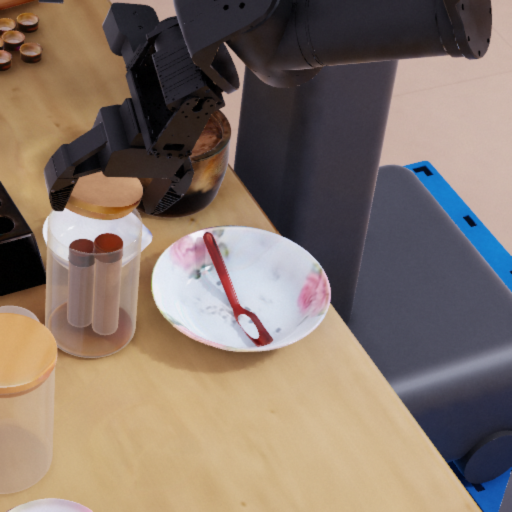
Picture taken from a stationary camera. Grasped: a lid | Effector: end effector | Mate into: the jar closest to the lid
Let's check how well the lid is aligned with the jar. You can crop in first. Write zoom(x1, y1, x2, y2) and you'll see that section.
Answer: zoom(0, 110, 210, 320)
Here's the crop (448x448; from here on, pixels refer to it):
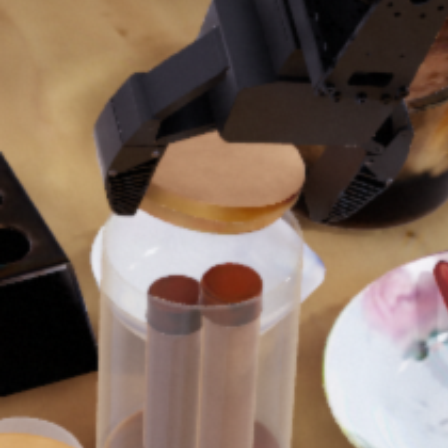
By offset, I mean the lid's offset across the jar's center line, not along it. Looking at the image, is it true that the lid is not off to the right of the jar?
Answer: Yes
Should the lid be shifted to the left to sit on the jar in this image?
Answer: No
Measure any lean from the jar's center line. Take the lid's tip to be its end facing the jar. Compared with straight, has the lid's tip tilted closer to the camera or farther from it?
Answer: Closer to the camera.
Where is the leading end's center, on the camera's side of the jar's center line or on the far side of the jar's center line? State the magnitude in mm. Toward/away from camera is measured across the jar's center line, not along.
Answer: far side, 10.9 mm
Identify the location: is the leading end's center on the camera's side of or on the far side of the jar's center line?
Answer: far side
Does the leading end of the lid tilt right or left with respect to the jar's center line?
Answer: left
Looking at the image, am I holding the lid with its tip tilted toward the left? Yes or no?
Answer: Yes
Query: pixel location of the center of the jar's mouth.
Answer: (203, 240)
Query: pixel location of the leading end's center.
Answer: (193, 182)
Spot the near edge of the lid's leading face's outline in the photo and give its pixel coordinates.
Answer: (194, 231)
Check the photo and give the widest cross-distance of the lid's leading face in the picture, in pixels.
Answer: 188 px
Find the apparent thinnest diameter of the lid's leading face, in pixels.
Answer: 93 px
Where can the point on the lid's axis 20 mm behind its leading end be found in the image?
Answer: (203, 147)
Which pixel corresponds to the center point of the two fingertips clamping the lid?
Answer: (200, 232)
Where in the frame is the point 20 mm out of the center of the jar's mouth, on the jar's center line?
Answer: (204, 209)
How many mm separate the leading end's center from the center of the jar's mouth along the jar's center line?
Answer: 27.6 mm
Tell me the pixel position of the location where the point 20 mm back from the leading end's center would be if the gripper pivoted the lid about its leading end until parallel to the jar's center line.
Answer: (194, 150)
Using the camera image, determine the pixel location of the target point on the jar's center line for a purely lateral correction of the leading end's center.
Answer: (205, 197)
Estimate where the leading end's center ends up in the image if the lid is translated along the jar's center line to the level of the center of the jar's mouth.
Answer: (191, 225)
